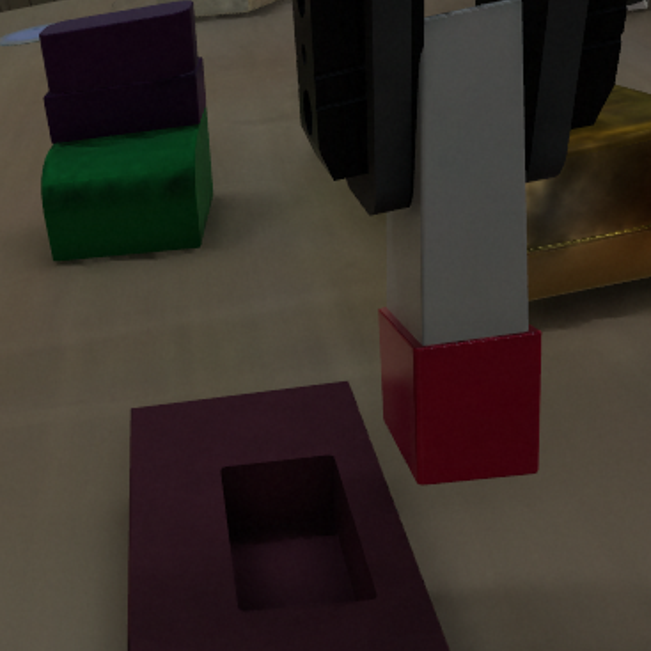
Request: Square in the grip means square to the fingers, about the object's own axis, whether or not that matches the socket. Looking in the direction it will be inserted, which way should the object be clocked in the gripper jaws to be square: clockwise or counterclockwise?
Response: Counterclockwise
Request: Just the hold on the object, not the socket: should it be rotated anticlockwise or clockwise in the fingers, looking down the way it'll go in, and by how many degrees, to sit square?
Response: Anticlockwise, 6°
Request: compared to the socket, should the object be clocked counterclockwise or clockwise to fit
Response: counterclockwise
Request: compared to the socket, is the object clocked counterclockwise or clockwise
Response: clockwise
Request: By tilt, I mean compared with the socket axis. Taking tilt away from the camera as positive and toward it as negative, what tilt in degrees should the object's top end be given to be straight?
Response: -16°
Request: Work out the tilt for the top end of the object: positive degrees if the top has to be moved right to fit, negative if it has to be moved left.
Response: +5°
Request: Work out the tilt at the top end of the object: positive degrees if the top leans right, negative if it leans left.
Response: -5°
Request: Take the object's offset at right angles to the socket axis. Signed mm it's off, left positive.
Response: -28 mm
